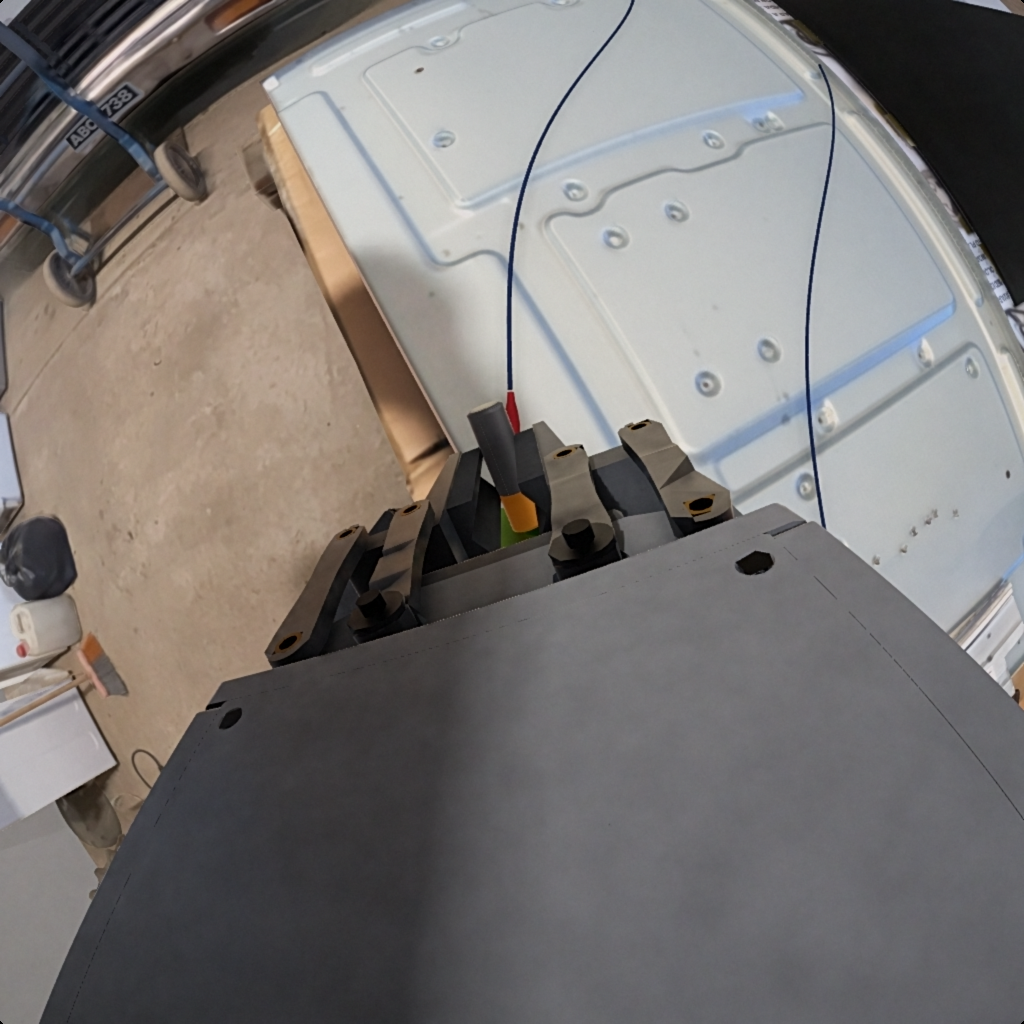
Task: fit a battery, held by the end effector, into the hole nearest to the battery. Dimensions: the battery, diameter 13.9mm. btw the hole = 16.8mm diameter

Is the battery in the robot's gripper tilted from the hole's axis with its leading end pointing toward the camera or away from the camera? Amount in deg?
9.2° toward
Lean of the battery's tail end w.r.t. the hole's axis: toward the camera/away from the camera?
away
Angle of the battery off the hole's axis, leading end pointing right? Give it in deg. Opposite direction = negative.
2.5
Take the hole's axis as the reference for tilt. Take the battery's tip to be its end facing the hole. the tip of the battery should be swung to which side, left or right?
left
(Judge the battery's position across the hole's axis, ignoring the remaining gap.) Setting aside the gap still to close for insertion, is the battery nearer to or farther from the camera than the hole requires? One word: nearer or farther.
nearer
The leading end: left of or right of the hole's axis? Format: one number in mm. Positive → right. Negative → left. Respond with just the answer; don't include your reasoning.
-4.5
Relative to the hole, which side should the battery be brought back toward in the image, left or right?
Right
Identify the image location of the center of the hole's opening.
(541, 522)
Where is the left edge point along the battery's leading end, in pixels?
(516, 532)
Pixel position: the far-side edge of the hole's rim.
(538, 512)
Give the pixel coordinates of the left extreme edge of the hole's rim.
(521, 529)
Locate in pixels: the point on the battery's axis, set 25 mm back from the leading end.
(508, 469)
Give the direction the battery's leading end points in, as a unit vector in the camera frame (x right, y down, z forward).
[0.35, 0.87, 0.36]
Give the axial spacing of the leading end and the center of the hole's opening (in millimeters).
1.1
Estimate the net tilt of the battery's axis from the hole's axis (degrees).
9.5
